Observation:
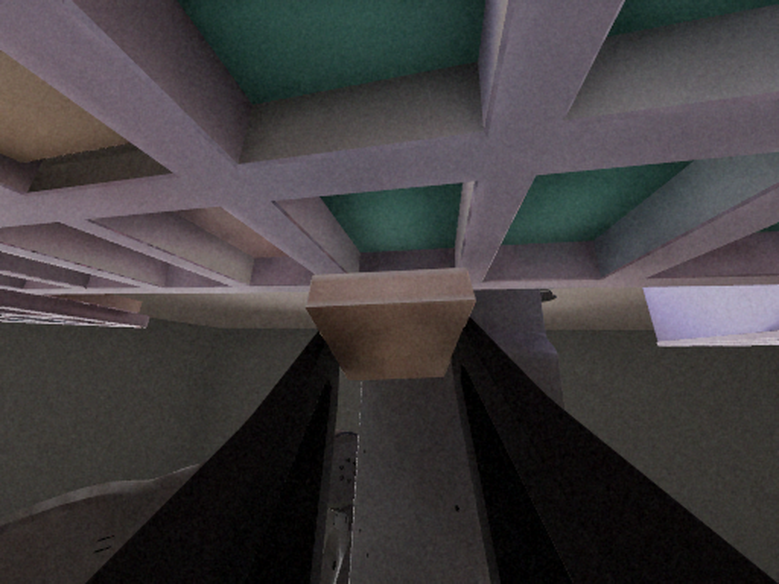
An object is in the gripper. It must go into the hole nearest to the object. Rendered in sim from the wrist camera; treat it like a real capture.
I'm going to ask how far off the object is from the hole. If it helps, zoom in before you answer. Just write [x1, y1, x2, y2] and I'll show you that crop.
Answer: [180, 110, 590, 520]
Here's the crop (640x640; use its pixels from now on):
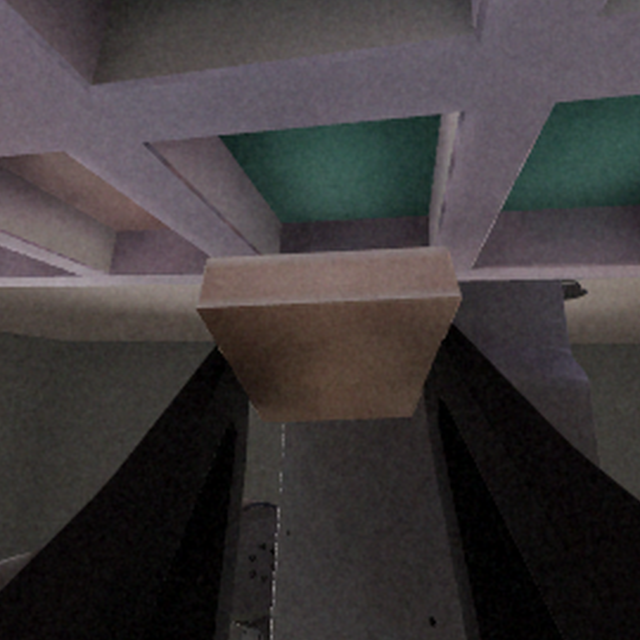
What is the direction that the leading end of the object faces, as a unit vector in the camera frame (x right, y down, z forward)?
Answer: [-0.02, -0.80, 0.59]
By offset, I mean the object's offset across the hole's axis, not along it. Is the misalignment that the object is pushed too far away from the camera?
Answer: Yes
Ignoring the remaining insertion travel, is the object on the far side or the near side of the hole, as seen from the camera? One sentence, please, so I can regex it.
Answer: It is on the far side.
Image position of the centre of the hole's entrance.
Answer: (331, 224)
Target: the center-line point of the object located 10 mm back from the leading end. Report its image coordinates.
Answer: (333, 378)
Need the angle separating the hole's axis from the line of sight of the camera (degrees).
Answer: 66 deg
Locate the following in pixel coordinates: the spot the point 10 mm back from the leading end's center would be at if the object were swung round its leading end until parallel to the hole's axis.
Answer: (330, 382)
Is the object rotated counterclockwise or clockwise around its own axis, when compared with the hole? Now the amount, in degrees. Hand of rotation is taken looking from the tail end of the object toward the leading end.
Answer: clockwise, 8 deg
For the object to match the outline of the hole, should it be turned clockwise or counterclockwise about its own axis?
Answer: counterclockwise
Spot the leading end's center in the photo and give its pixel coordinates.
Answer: (332, 333)
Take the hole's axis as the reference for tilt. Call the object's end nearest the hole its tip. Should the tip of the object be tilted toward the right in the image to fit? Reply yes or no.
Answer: yes
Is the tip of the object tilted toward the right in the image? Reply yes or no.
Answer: no
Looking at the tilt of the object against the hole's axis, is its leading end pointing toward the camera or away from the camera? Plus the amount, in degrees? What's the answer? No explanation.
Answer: away, 21 deg
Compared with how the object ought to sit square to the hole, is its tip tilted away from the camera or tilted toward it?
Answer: Away from the camera
